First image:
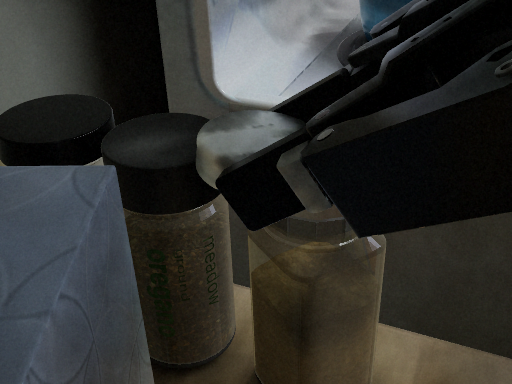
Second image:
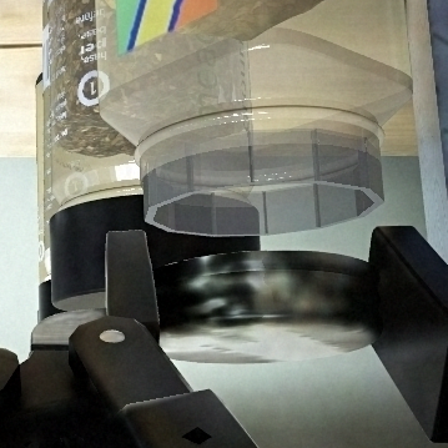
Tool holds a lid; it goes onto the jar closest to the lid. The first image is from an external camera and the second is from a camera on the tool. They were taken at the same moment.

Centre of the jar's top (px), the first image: [316, 191]
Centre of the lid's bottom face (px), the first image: [258, 165]
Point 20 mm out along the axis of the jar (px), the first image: [318, 140]
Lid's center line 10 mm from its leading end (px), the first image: [260, 140]
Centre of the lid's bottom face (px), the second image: [253, 283]
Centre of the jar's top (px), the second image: [259, 212]
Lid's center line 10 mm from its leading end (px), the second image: [257, 336]
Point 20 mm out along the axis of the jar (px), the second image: [267, 333]
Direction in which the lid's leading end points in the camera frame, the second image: [0.00, -0.96, 0.28]
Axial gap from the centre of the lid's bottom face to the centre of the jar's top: 8 mm
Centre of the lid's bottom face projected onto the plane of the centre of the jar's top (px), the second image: [250, 238]
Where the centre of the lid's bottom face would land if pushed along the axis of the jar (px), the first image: [258, 185]
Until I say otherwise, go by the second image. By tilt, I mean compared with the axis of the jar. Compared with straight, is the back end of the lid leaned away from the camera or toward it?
Toward the camera
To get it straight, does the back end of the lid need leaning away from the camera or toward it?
Away from the camera
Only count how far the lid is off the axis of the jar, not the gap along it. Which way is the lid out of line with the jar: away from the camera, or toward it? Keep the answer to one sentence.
It is out of line away from the camera.
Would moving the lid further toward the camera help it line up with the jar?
Yes
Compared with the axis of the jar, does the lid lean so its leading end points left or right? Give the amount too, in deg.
Left, 1 degree
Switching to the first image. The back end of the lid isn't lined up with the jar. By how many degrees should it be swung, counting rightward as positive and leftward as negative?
-5°
